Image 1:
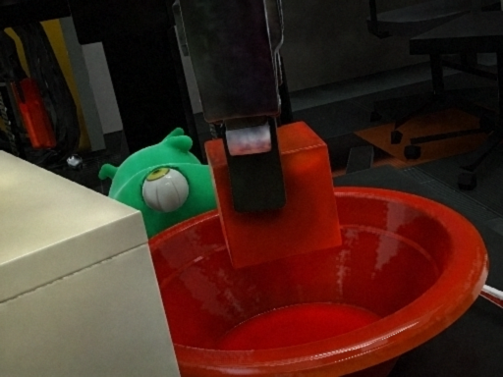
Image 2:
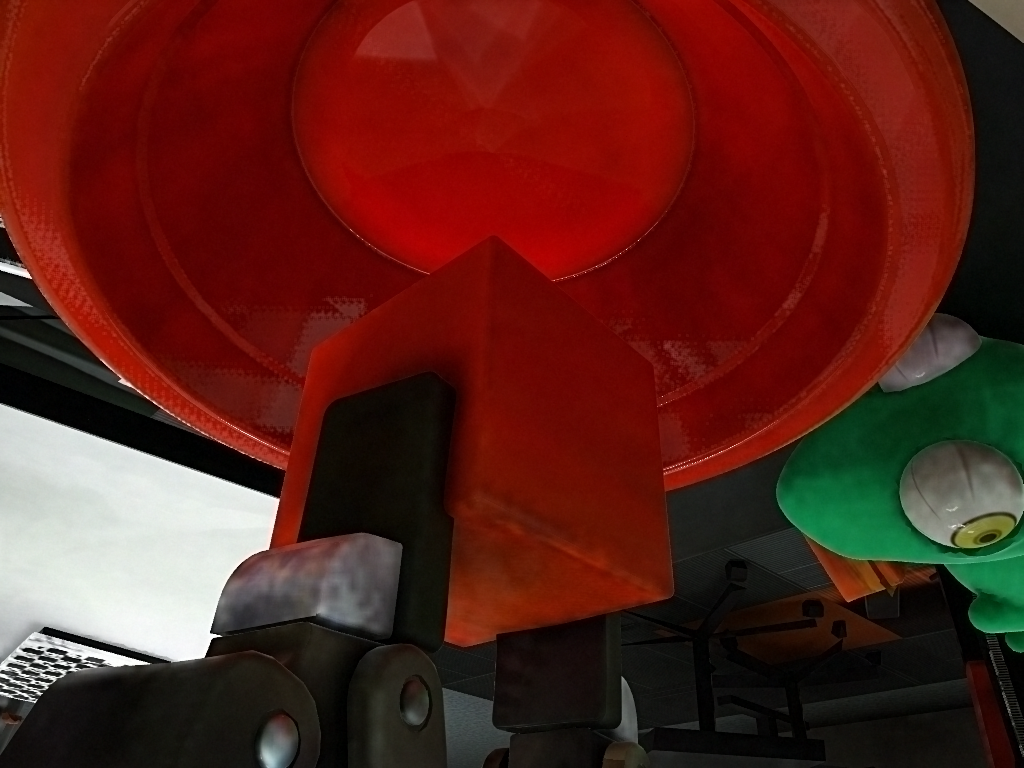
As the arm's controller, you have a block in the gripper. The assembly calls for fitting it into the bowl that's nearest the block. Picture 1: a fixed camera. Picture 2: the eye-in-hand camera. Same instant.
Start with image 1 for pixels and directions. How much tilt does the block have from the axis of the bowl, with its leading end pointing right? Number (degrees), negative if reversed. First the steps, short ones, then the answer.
Leading end at (279, 239)
10 mm back along its center line: (275, 219)
If it were straight, that would be at (275, 219)
The difference has a component of 0.1 px left
At about 2.24 px/mm, that's 0.1 / 2.24 = 0.0 mm
Its rear end leans asin(0.0 / 10) = 0° that way
Answer: 0

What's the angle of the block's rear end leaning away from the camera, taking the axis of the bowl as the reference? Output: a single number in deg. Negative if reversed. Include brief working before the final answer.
If it were straight, the block would be seen about 67° from end-on
It's seen about 67° from end-on
Its rear end leans 67 - 67 = 0°
Answer: 0

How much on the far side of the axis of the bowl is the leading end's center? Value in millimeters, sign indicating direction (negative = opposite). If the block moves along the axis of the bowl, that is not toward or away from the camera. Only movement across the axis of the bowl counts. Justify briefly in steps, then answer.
Image 1: leading end at (279, 239), bowl at (282, 258)
Image 2: leading end at (483, 354), bowl at (480, 314)
Let g be the gap along the axis, d the offset away from image 1's camera, and s the offset to the right in image 1
s ≈ 0.1 mm
In image 1 it looks 8.5 mm out along the axis: 0.91 g + 0.42 d = 8.5
In image 2 it looks 1.3 mm across the axis (right is positive): 0.65 d - 0.76 s = 1.3
Solving: g = 8.4 mm, d = 2.1 mm
Answer: 2.1

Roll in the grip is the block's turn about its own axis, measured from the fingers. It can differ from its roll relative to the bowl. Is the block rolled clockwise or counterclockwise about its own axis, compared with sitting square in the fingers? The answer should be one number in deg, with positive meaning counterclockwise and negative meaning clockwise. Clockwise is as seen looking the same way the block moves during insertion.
11
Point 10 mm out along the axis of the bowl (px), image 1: (278, 238)
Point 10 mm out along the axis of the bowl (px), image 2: (477, 355)
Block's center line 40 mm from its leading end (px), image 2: (471, 553)
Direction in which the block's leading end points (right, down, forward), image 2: [0.03, -0.82, 0.57]
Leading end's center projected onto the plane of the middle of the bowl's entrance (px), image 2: (486, 320)
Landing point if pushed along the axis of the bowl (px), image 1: (282, 256)
